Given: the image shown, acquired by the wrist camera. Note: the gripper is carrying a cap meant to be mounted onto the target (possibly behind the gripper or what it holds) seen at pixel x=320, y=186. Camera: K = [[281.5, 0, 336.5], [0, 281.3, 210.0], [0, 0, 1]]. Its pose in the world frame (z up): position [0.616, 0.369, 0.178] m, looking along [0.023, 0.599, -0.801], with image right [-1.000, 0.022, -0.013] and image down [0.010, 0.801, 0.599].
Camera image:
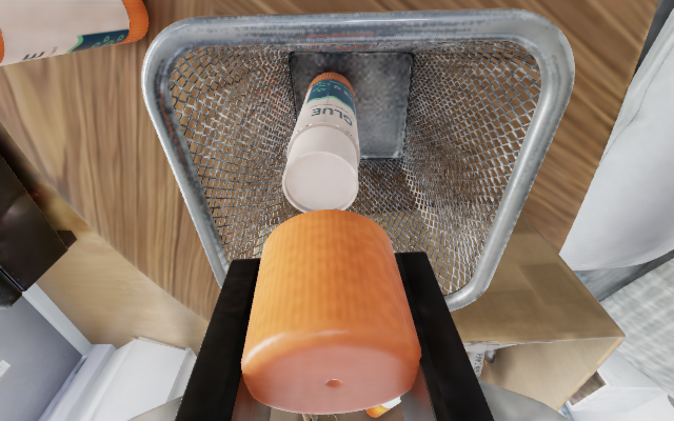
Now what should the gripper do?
Tilt the cap's rear end 4° left, pivoting on its leading end. Shift the cap 4 mm left and 2 mm away from the camera. Then slide it straight on.

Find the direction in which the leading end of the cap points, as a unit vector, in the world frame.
[0.07, -0.02, -1.00]

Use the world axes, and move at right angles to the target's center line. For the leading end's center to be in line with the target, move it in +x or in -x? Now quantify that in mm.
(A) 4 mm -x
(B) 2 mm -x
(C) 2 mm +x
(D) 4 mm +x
D

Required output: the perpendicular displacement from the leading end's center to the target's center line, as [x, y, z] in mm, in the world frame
[3.8, 1.9, 0.0]
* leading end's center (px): (328, 259)
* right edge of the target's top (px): (358, 189)
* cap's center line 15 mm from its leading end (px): (331, 324)
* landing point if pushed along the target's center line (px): (332, 181)
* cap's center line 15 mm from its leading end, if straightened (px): (325, 323)
